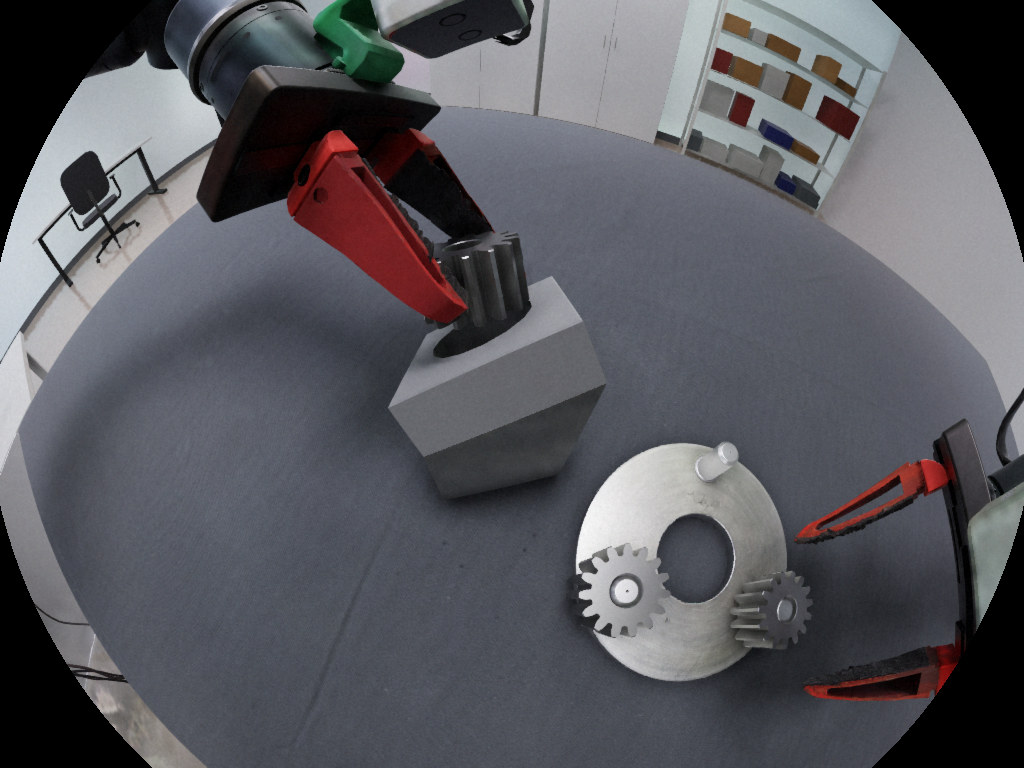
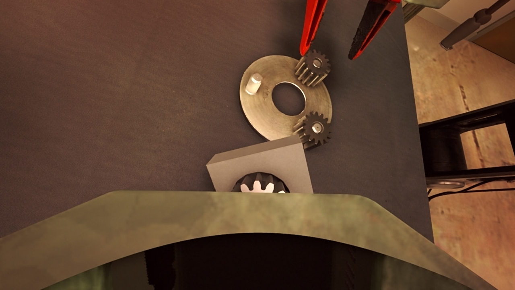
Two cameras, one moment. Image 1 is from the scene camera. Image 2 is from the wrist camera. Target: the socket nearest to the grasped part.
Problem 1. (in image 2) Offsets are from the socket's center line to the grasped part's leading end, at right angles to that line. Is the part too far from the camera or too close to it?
Too close to the camera, by 2.8 mm.
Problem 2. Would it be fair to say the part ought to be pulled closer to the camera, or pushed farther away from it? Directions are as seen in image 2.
pushed
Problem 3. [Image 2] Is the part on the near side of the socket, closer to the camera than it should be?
Yes
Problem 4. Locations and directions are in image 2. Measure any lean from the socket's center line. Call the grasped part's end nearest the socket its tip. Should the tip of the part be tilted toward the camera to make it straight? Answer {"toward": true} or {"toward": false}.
{"toward": true}
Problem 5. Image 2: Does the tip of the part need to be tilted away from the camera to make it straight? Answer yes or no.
no
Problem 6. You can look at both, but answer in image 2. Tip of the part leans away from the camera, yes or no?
Yes
